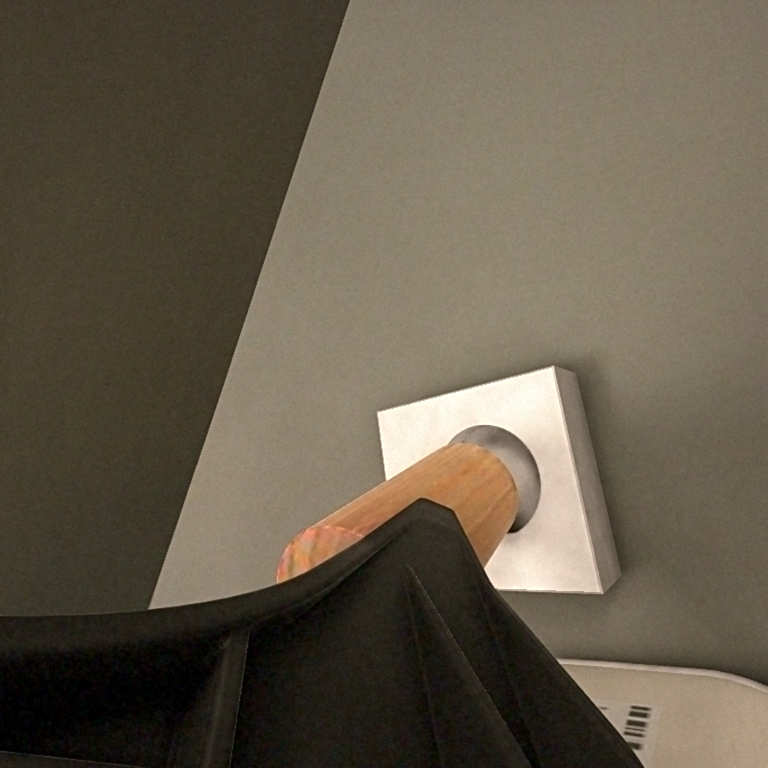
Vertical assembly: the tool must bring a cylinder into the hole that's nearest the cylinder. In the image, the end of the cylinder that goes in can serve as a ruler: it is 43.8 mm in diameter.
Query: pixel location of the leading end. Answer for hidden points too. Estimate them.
[466, 493]
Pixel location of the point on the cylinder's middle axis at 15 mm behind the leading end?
[453, 505]
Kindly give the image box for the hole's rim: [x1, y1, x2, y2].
[437, 424, 540, 538]
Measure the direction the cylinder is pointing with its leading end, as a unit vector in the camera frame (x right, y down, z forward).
[0.48, -0.11, 0.87]
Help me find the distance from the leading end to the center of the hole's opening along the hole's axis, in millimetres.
9.4 mm
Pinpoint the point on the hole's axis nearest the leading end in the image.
[475, 482]
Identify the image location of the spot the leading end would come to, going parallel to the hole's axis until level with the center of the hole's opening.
[476, 491]
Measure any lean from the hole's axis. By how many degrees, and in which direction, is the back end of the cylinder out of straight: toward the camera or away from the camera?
6°, toward the camera
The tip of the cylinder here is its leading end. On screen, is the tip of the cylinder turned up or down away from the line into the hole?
up
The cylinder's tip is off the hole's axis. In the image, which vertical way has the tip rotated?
Up
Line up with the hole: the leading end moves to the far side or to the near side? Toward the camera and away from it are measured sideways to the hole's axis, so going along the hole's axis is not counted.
Near side
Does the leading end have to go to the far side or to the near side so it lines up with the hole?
Near side
